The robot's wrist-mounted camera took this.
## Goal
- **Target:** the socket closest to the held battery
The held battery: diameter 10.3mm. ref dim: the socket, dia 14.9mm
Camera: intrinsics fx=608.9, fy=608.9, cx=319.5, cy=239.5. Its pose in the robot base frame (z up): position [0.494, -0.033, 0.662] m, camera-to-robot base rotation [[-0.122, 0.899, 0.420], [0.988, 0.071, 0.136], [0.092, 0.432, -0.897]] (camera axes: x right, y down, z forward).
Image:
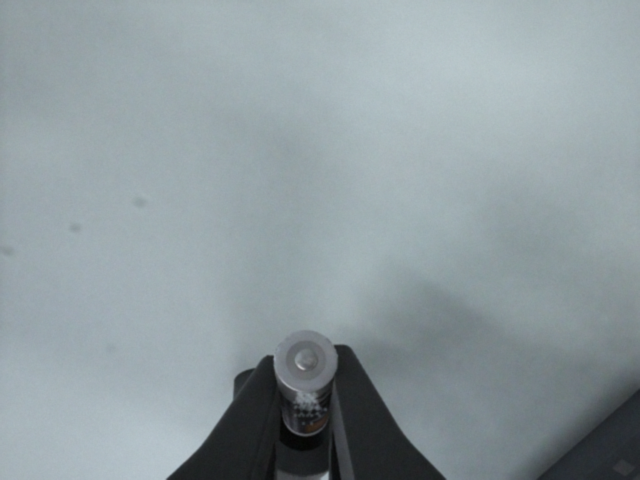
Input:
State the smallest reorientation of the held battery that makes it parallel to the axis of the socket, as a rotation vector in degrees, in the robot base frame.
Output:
[-6, -5, -9]

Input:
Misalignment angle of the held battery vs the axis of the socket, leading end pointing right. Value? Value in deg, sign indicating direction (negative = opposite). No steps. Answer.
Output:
11

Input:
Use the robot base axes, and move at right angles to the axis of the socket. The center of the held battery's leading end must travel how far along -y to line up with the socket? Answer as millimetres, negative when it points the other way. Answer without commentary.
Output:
0.3

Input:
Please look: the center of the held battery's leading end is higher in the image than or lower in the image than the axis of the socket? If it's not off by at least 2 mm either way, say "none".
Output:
none

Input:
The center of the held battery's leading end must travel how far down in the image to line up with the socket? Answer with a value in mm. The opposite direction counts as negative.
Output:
0.1

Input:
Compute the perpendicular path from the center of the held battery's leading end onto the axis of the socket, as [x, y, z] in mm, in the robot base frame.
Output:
[0.1, -0.3, 0.1]

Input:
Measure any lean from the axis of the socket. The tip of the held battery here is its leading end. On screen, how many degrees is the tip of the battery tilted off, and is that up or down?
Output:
5°, up

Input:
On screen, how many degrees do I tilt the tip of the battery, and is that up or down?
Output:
5°, down
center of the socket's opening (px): x=302, y=416
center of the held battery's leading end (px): x=305, y=412
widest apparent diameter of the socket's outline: 67 px
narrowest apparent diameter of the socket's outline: 64 px
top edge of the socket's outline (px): x=302, y=384
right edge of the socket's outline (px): x=334, y=418
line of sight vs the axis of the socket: 19 degrees
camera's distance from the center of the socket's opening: 14.3 cm
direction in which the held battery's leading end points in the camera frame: [-0.02, 0.45, 0.89]
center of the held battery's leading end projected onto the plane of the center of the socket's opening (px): x=303, y=416
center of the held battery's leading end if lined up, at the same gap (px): x=304, y=413
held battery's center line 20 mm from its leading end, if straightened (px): x=326, y=384
